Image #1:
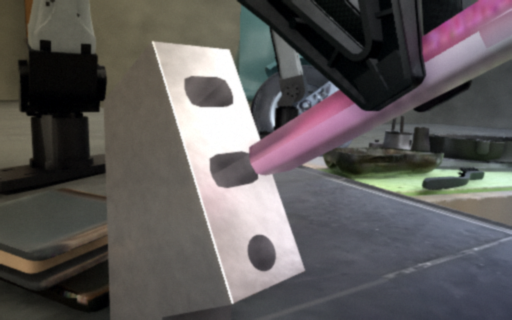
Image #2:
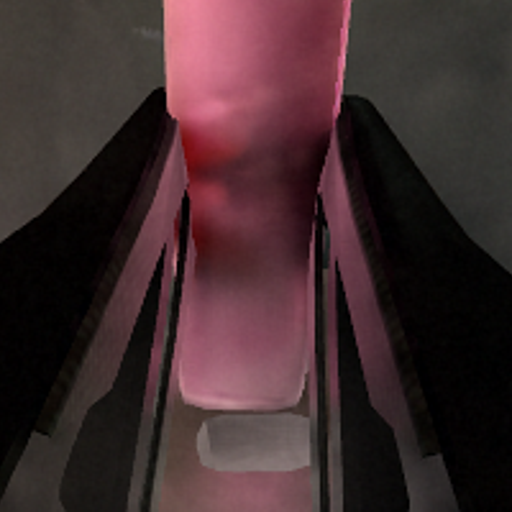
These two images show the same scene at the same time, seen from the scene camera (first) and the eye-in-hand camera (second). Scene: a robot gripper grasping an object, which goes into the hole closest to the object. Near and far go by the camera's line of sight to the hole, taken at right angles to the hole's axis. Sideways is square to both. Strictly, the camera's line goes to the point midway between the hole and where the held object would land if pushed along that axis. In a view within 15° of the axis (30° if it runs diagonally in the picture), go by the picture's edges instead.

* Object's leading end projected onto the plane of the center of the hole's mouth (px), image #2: x=246, y=431
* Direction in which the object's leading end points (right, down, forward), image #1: [-0.58, 0.33, 0.75]
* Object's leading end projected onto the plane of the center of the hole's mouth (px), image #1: x=240, y=174
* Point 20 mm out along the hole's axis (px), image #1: x=270, y=148
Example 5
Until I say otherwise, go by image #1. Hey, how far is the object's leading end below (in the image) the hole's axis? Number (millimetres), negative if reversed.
2.9
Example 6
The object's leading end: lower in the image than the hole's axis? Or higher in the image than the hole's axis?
Lower
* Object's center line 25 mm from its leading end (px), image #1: x=326, y=128
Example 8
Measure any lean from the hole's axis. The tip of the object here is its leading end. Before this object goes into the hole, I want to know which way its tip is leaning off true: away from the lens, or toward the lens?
Away from the lens
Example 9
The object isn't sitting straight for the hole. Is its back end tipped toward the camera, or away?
Toward
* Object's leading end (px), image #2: x=241, y=385
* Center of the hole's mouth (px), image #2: x=256, y=442
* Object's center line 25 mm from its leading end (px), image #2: x=244, y=299
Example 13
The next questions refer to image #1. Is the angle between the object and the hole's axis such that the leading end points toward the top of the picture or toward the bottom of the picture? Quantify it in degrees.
0 degrees
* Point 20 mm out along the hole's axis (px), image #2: x=252, y=390
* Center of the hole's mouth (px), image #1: x=234, y=169
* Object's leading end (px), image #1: x=272, y=157
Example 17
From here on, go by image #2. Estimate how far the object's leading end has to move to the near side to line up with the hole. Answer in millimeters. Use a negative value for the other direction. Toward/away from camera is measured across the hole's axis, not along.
2.6
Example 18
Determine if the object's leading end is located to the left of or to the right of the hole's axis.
Left
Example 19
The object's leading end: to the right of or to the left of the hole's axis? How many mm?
Left, 1.7 mm
